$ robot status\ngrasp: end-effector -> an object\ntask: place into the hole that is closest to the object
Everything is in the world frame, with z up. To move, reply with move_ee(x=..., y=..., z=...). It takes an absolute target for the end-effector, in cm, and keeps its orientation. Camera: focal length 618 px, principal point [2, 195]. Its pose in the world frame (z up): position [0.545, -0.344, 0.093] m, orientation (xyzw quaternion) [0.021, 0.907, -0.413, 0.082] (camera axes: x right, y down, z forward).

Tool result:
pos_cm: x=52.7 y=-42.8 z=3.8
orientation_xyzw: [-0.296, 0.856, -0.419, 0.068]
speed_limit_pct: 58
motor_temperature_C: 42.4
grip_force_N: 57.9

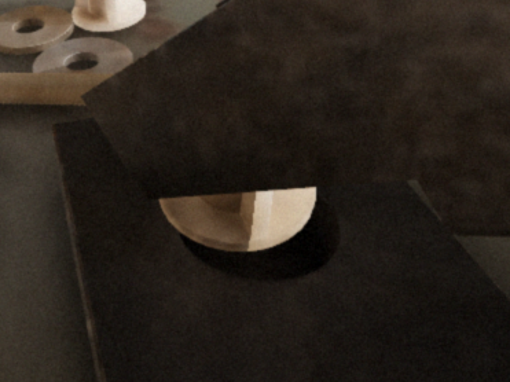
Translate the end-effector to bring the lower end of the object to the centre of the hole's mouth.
move_ee(x=52.4, y=-42.5, z=3.4)
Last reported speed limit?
58%
